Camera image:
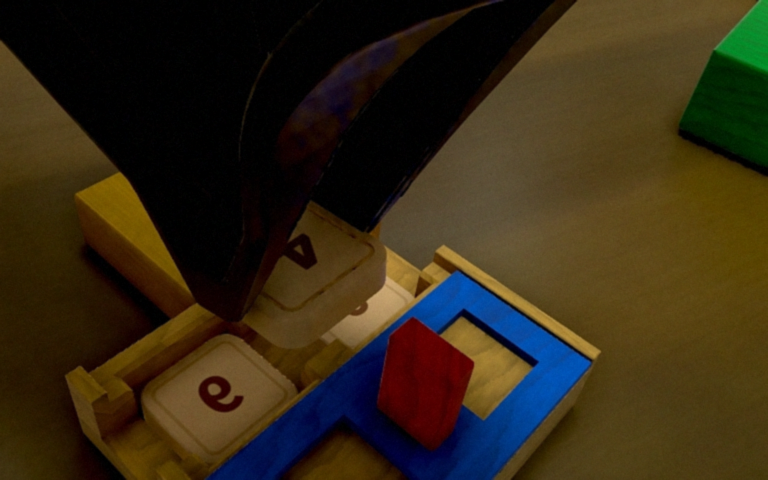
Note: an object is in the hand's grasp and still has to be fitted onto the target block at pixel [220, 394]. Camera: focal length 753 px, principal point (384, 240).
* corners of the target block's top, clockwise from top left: (129, 393), (227, 325), (309, 394), (211, 476)
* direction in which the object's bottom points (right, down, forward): [-0.03, 0.75, 0.66]
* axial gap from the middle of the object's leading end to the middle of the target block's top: 38.9 mm
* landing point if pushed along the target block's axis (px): (290, 394)
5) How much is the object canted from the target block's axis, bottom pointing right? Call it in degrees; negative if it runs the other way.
4.0
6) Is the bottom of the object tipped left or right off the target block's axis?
right
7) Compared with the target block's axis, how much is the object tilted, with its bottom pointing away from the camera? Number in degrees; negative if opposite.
-4.2
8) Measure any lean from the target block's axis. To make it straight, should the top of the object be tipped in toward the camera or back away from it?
It should be tipped 4.2 degrees in toward the camera.
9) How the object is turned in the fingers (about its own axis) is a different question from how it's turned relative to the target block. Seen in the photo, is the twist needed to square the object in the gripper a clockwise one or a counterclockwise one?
It's a clockwise twist.
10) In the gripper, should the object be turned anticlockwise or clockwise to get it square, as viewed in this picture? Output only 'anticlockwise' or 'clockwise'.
clockwise
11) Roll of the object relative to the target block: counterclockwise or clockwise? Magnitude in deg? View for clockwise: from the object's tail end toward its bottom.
clockwise, 0.2 degrees
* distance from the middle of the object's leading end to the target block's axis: 15.8 mm
